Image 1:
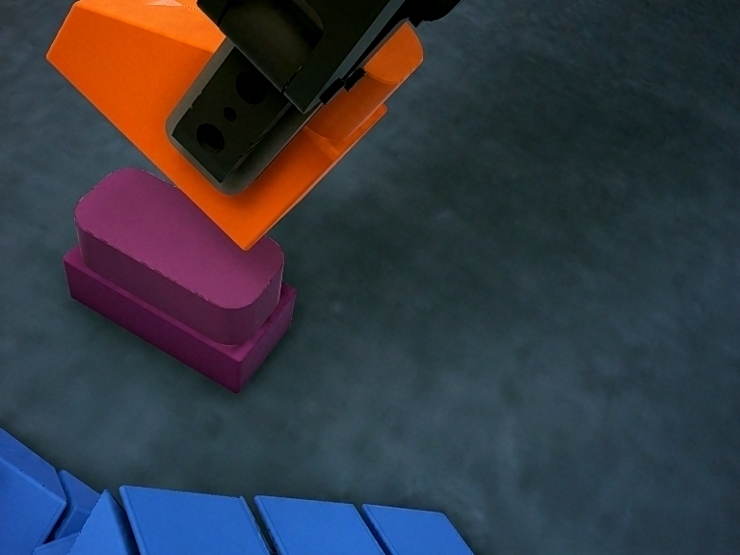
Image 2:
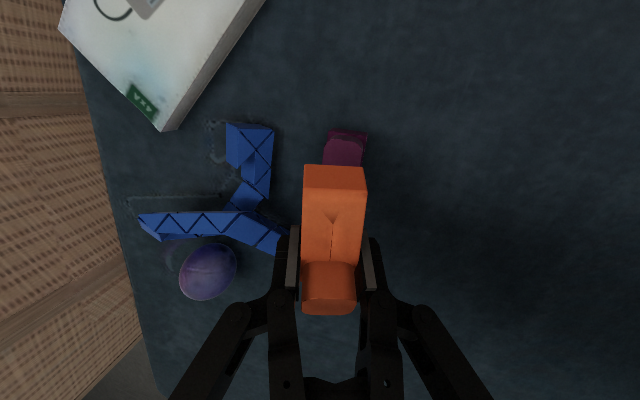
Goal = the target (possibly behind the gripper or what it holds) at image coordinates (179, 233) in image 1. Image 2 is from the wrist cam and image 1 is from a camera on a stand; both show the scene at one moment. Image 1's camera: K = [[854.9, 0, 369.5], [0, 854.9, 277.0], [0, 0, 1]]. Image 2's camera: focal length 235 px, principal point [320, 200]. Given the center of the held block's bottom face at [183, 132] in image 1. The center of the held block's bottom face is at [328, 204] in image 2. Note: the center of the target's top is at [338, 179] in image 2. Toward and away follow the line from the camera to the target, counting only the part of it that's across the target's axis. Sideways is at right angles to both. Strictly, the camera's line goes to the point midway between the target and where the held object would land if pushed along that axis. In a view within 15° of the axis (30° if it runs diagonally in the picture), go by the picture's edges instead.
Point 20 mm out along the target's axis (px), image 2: [334, 188]
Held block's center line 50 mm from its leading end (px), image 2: [330, 283]
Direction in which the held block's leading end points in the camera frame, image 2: [0.00, -0.76, 0.65]
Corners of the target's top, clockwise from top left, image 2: [324, 136], [364, 143], [350, 216], [316, 210]
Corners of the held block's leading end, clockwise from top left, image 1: [42, 57], [125, 19], [304, 196], [245, 254]
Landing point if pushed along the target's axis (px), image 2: [337, 181]

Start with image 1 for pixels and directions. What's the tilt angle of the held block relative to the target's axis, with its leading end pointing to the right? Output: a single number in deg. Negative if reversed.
-27
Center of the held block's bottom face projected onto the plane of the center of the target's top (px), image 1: [185, 237]
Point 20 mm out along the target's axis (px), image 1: [178, 186]
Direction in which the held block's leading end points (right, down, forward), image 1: [-0.59, 0.50, 0.63]

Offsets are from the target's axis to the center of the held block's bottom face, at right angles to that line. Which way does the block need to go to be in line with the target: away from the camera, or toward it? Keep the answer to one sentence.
It needs to go away from the camera.
